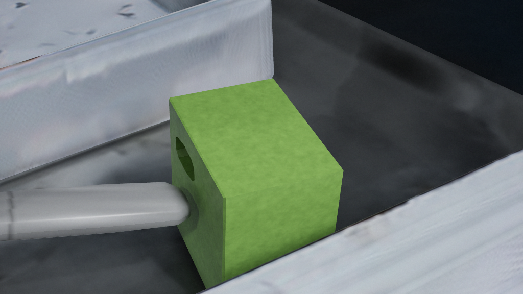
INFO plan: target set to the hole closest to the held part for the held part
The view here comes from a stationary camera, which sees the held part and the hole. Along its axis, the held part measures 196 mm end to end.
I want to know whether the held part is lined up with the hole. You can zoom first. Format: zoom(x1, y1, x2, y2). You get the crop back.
zoom(0, 4, 290, 294)
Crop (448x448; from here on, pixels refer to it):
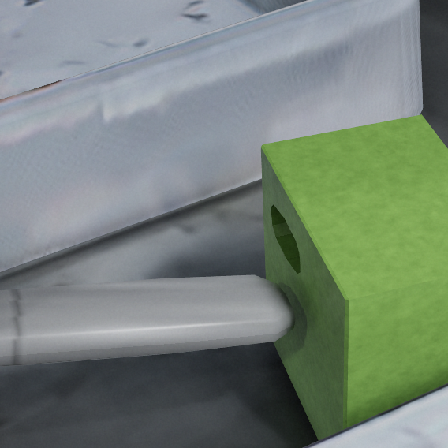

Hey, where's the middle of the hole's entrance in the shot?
(285, 238)

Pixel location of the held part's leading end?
(288, 305)

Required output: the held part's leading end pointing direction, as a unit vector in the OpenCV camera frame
[0.90, -0.04, 0.44]

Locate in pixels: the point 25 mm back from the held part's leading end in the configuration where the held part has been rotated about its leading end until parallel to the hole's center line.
(176, 332)

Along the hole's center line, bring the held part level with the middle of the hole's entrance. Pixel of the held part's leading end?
(301, 302)

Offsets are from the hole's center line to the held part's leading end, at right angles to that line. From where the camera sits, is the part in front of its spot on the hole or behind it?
in front

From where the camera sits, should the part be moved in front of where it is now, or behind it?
behind

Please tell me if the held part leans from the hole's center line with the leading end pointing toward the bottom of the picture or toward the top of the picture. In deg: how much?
9° down

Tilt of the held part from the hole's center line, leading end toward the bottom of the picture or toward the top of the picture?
down

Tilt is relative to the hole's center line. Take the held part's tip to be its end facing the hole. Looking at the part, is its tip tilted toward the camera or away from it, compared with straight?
away

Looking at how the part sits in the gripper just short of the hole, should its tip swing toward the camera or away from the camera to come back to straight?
Its tip should swing 8° toward the camera.
